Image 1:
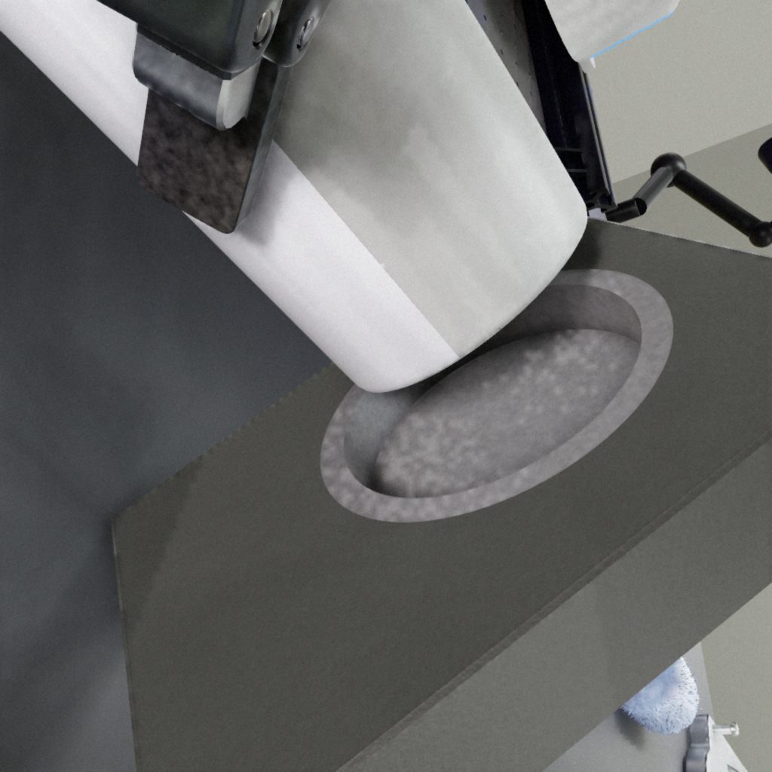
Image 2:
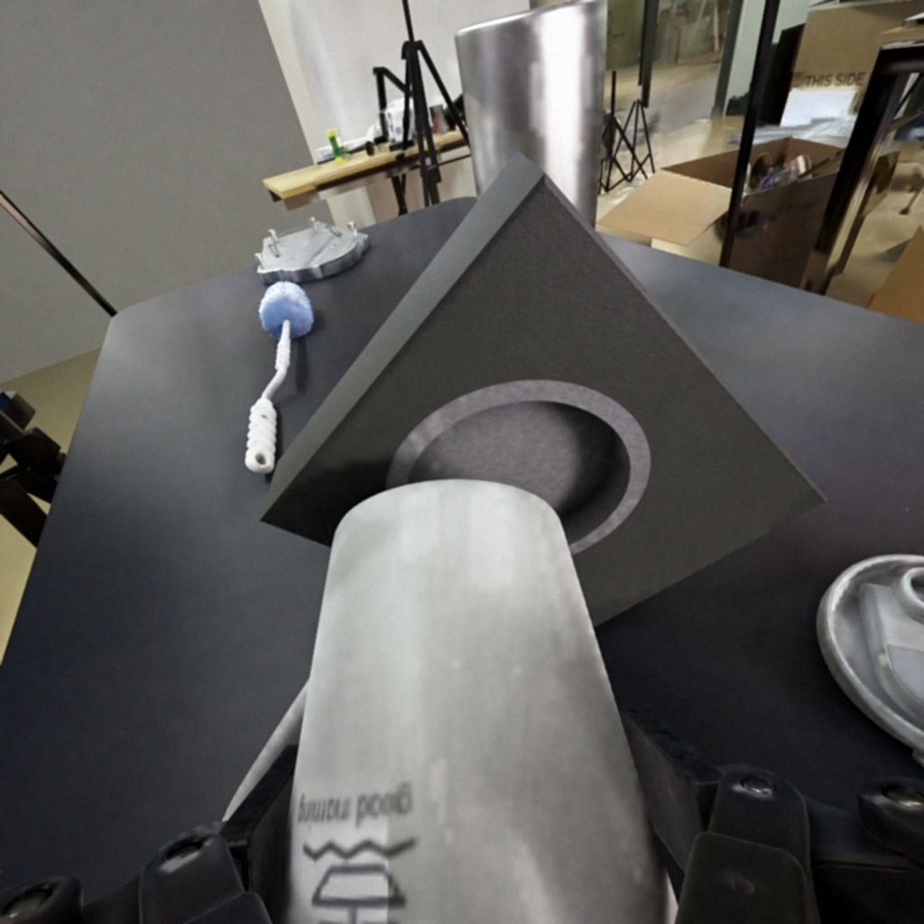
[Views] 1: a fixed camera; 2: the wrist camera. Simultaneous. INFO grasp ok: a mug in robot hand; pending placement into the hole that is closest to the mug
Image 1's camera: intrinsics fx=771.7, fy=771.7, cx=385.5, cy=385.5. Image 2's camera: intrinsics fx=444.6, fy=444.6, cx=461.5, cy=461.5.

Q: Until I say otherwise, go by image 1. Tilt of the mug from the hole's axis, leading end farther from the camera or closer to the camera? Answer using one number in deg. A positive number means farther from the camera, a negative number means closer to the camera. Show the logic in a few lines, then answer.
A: If it were straight, the mug would be seen about 65° from end-on
It's seen about 72° from end-on
Its back end leans 72 - 65 = 7° farther from the camera, so its leading end points closer to the camera
Final answer: -7
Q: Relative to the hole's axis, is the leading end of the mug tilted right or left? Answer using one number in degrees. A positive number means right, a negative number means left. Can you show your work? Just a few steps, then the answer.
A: Leading end at [467, 296]
50 mm back along its center line: [340, 138]
If it were straight, that would be at [373, 118]
The difference has a component of 38.4 px left
At about 4.39 px/mm, that's 38.4 / 4.39 = 8.7 mm
Its back end leans asin(8.7 / 50) = 10° that way, so its leading end points right
Final answer: +10
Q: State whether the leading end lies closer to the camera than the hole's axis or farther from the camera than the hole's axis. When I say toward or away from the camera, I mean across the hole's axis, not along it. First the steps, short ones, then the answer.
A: Image 1: leading end at [467, 296], hole at [482, 380]
Image 2: leading end at [450, 536], hole at [519, 493]
Let g be the gap along the axis, d the offset away from image 1's camera, and s the offset to the right in image 1
s ≈ 6.5 mm
In image 1 it looks 20.5 mm out along the axis: 0.86 g + 0.52 d - 0.01 s = 20.5
In image 2 it looks -25.1 mm across the axis (right is positive): -0.95 d - 0.3 s = -25.1
Solving: g = 9.2 mm, d = 24.4 mm
Final answer: Farther
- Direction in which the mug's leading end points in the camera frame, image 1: [0.63, 0.71, 0.33]
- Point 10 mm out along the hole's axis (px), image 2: [525, 517]
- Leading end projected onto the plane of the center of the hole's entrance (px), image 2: [447, 514]
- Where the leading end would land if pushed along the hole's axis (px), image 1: [482, 325]
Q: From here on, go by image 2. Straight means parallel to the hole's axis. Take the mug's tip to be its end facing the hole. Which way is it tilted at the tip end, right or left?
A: right
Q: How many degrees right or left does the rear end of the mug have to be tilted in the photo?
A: 2° right.
